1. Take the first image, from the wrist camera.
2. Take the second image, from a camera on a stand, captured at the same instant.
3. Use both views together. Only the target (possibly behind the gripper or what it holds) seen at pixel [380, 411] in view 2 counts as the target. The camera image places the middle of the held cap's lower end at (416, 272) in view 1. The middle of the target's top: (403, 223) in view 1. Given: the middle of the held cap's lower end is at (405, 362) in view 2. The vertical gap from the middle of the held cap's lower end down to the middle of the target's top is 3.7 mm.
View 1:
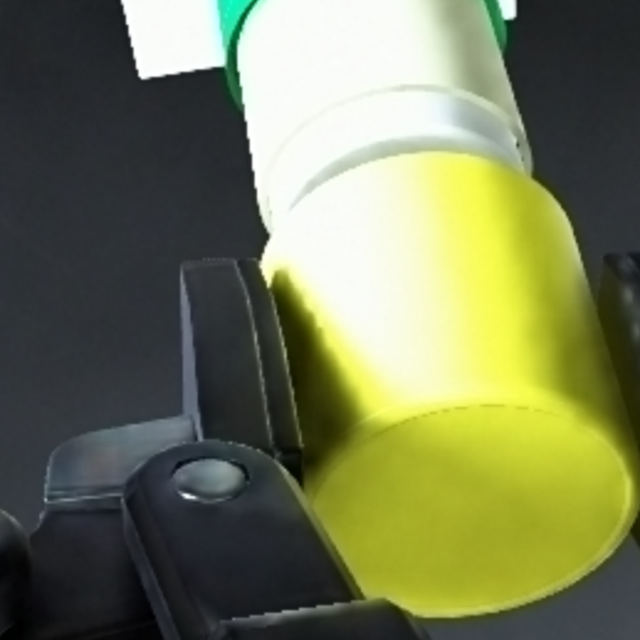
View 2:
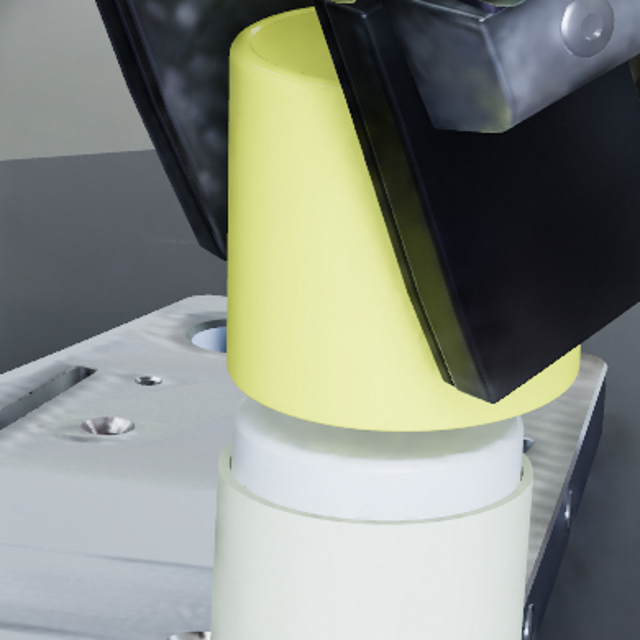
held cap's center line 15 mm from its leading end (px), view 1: (441, 389)
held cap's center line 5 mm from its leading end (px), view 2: (406, 308)
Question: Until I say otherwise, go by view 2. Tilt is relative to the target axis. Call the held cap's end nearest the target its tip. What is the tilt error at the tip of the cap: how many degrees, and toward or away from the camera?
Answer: 3° away from the camera
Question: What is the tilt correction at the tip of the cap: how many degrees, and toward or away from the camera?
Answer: 3° toward the camera
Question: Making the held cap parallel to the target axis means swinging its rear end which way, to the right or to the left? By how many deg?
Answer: 2 degrees right
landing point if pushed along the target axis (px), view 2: (402, 402)
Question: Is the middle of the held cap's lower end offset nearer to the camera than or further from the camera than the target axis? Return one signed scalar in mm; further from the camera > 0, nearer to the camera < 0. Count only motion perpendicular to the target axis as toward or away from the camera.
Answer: +2.4
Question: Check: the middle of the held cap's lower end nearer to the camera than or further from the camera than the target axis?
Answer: further
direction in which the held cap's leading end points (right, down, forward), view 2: [-0.07, 0.96, 0.28]
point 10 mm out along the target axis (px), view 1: (421, 301)
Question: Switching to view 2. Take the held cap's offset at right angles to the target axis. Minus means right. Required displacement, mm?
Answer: 1.8 mm
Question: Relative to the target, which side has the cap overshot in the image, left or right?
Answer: Right
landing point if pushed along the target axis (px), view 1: (410, 243)
